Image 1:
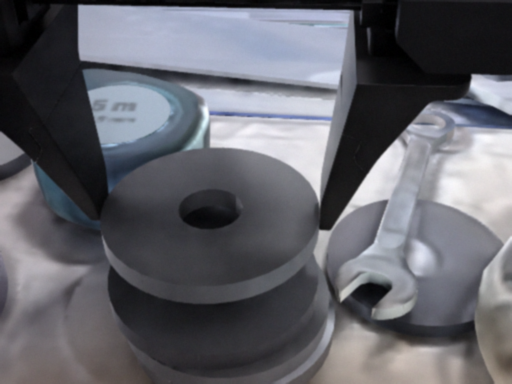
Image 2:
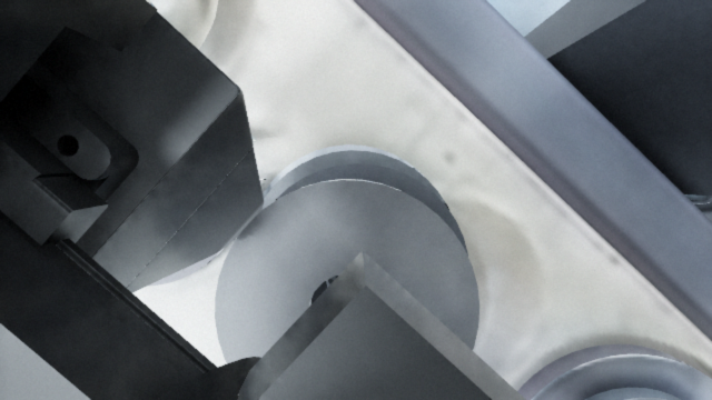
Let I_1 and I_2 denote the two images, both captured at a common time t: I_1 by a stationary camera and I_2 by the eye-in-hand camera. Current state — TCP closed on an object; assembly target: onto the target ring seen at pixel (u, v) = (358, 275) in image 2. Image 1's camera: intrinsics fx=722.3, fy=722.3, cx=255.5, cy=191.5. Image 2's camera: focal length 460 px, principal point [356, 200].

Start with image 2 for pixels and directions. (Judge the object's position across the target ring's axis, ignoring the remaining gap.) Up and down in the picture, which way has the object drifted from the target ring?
Down

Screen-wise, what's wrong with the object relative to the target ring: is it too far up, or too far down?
It's too far down on the screen.

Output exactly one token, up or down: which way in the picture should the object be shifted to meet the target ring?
up

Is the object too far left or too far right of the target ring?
left

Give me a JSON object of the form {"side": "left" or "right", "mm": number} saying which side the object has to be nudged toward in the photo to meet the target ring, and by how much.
{"side": "right", "mm": 3}

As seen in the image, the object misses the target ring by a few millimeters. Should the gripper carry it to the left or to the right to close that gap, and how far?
To the right, 3 mm
